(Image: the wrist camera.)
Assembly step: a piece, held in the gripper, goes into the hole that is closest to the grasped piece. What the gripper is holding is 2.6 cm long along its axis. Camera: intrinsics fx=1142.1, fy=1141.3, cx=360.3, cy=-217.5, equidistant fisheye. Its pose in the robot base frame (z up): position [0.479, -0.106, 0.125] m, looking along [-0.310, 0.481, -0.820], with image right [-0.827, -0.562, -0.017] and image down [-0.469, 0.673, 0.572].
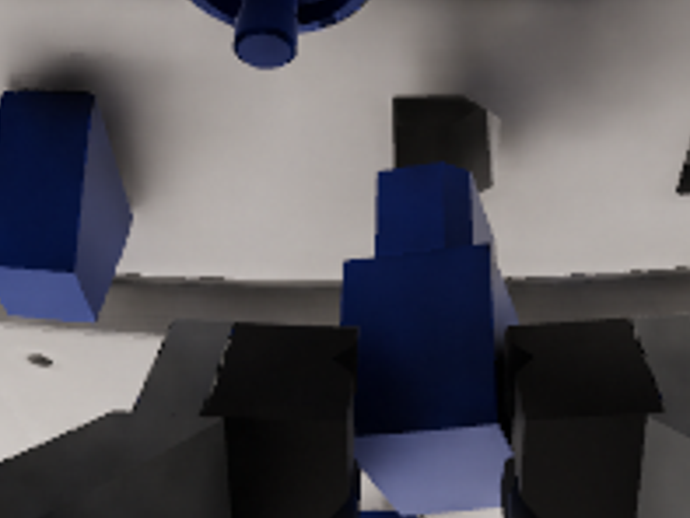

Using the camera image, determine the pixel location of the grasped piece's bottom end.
(440, 213)
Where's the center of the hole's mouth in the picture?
(440, 154)
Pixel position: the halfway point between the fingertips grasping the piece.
(431, 389)
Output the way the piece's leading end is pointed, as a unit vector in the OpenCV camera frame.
[0.03, -0.59, 0.81]
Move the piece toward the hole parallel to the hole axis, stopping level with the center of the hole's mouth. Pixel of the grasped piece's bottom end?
(438, 145)
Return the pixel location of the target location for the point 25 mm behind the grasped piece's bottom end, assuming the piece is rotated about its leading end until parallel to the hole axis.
(448, 460)
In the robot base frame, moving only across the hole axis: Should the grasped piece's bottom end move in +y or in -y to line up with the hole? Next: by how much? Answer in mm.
+y, 1.1 mm
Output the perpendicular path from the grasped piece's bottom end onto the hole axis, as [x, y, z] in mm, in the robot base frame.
[-1.1, 1.1, 0.0]
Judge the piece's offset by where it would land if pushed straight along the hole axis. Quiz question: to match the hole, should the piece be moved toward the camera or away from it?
Away from it
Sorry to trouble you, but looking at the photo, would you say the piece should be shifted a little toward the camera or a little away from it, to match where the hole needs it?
away
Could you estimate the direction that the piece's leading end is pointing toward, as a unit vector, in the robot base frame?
[0.00, -0.02, -1.00]
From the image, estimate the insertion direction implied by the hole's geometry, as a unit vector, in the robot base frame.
[0.00, 0.00, -1.00]
